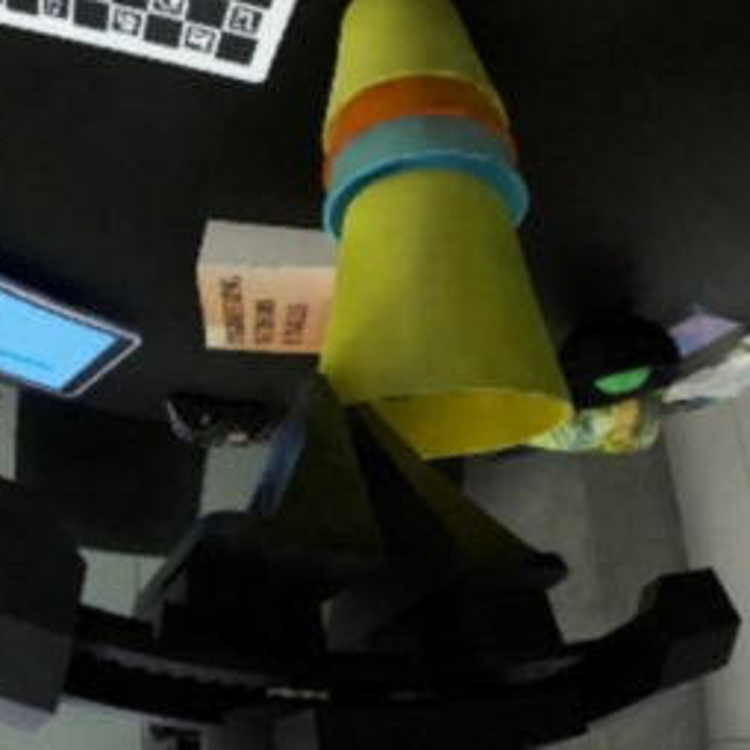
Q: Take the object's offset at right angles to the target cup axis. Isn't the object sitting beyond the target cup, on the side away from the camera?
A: No
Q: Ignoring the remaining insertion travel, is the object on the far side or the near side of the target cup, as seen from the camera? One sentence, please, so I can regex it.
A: It is on the near side.
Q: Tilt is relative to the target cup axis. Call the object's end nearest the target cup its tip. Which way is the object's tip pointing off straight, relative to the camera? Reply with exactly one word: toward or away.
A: away
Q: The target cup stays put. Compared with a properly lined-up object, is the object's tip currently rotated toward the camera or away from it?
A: The tip is rotated 3.2° away from the camera.
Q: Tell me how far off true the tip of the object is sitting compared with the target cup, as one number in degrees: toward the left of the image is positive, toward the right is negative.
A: -2.4°
